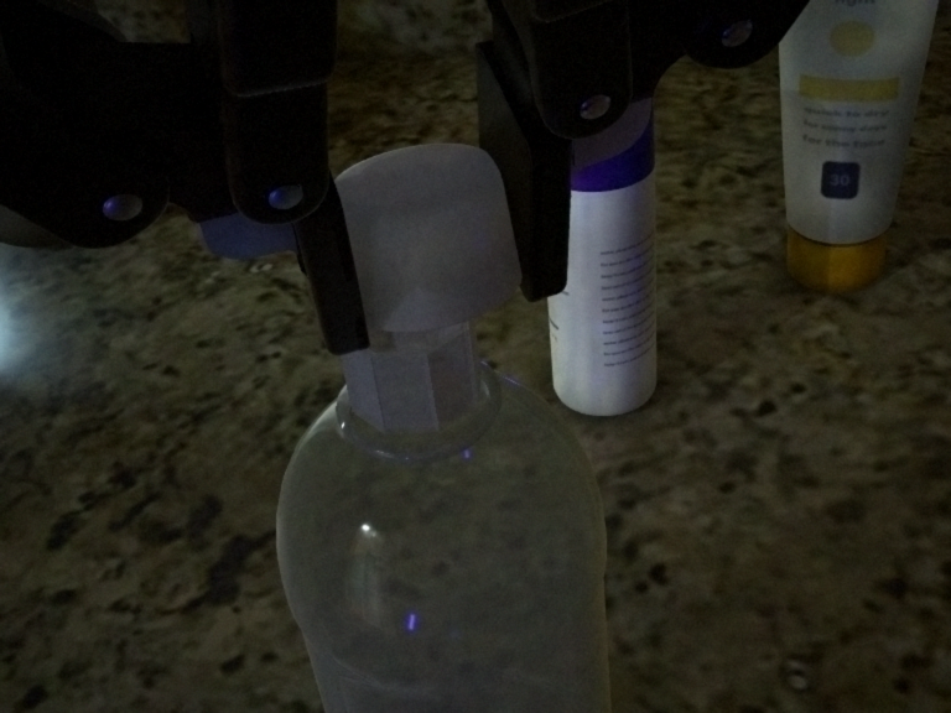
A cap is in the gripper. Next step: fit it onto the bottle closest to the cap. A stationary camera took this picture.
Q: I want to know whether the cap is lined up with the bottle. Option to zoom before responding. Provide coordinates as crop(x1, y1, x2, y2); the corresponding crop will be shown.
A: crop(310, 150, 620, 460)
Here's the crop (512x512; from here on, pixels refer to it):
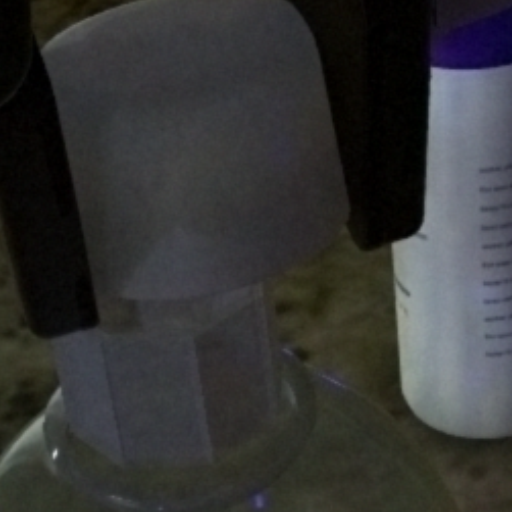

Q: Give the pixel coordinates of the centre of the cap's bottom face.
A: (205, 228)

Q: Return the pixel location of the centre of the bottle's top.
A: (155, 273)

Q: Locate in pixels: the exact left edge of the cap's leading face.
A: (60, 257)

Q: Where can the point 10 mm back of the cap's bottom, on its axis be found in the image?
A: (185, 132)

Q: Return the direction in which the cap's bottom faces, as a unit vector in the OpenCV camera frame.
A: [0.17, 0.86, 0.49]

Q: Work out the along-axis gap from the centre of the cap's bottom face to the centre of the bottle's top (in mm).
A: 5.6

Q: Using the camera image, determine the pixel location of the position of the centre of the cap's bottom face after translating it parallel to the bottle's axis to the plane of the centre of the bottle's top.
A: (212, 275)

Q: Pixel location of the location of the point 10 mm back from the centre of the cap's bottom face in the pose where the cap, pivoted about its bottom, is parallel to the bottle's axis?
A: (191, 138)

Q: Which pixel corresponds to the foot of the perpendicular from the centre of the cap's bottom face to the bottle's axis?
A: (147, 226)

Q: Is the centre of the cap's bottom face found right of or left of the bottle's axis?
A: Right

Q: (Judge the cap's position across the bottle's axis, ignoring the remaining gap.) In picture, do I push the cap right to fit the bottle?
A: No

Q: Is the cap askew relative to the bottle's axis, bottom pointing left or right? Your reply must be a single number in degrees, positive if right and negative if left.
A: 3

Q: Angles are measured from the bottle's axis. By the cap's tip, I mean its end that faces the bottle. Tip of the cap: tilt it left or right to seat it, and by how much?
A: Left by 3°

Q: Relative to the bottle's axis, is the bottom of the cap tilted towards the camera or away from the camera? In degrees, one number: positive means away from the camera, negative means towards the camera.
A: -8

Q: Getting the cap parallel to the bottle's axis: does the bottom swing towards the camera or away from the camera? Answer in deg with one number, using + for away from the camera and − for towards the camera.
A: 8

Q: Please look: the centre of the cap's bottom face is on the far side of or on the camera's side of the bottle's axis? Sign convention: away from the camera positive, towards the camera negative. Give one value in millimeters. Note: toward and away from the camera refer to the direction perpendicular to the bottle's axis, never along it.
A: -1.9
